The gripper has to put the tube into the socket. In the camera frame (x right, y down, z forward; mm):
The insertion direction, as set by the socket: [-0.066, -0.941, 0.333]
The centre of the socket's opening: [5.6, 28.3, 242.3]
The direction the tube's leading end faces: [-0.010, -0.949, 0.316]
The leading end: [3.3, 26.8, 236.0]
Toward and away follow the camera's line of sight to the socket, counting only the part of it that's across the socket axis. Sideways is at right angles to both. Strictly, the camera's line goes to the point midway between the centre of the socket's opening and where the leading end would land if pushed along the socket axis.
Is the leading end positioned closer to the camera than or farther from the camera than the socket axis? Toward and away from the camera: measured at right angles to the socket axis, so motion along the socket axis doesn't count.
Closer
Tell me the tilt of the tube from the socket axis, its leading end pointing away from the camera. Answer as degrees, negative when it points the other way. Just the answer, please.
-1
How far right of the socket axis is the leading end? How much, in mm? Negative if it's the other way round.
-2.1
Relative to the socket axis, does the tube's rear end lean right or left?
Left
